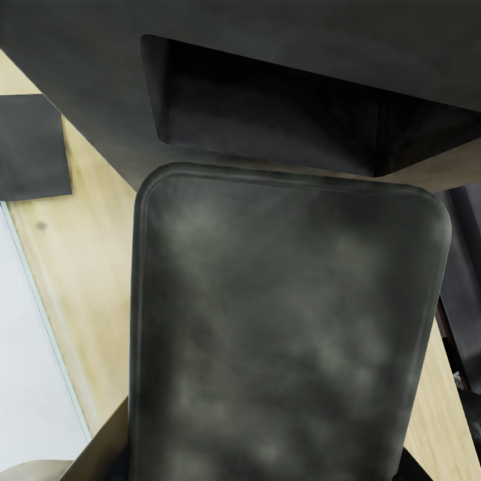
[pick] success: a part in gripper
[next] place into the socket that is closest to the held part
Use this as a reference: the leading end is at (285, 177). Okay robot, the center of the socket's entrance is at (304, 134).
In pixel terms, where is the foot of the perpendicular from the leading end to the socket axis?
(302, 168)
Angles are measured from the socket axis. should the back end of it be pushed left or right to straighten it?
right
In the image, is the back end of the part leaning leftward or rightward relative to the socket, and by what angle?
Leftward, 2°
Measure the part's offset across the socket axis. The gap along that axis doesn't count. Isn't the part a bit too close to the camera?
No
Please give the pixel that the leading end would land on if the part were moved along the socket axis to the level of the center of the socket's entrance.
(287, 147)
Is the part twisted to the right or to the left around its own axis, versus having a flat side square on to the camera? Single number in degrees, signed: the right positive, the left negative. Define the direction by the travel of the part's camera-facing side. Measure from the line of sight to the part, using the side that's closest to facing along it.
7
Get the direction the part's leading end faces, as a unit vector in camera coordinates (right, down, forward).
[0.10, -0.99, -0.11]
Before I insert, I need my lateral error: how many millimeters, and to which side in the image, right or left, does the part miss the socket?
3.1 mm, left
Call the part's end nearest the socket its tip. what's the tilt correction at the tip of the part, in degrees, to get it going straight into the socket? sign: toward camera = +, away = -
-9°
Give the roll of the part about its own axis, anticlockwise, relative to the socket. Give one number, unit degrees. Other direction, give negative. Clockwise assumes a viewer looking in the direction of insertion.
12
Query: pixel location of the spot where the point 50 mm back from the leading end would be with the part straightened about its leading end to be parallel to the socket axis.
(264, 423)
